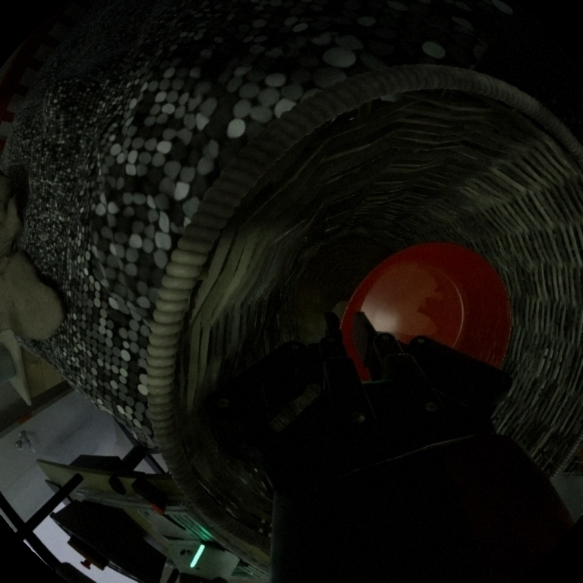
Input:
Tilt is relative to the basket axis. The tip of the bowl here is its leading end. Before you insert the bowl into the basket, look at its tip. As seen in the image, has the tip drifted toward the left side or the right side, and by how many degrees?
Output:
The right side, 3.0 degrees
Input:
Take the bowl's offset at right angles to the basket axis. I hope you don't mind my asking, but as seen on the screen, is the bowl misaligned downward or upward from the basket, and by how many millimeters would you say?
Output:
Upward, 22 mm
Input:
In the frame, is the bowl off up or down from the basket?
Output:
up
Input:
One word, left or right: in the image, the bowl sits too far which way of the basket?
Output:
right
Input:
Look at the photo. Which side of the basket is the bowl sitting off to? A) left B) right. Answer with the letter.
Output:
B
